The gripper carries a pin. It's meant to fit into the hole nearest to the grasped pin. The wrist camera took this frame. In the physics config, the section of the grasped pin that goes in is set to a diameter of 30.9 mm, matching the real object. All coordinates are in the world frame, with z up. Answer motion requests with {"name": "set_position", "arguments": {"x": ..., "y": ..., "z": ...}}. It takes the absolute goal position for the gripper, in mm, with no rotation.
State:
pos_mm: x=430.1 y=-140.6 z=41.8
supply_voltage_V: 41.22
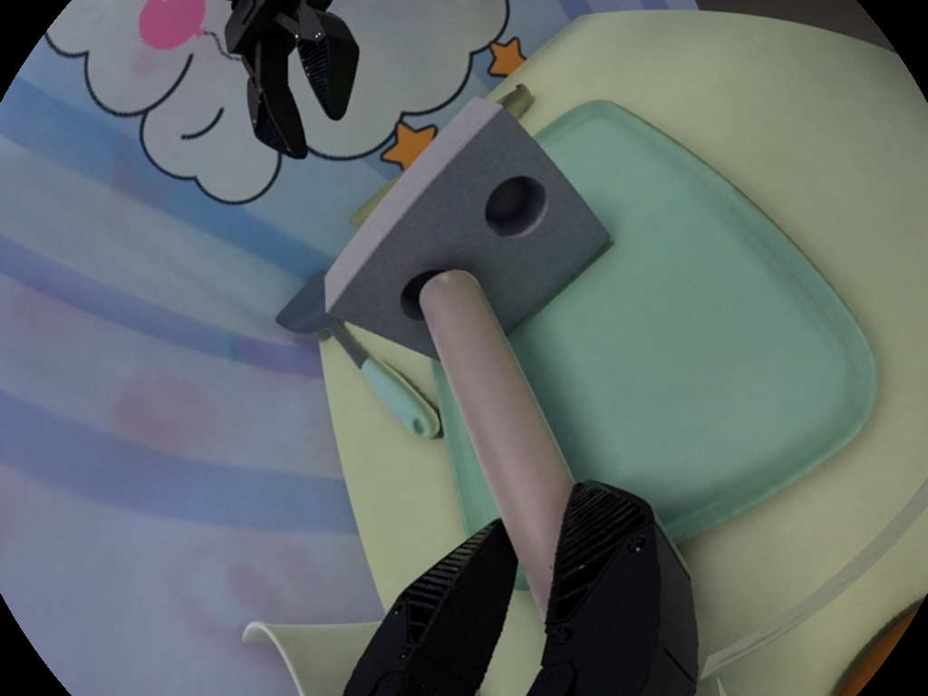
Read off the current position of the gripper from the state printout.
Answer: x=430.1 y=-140.6 z=41.8
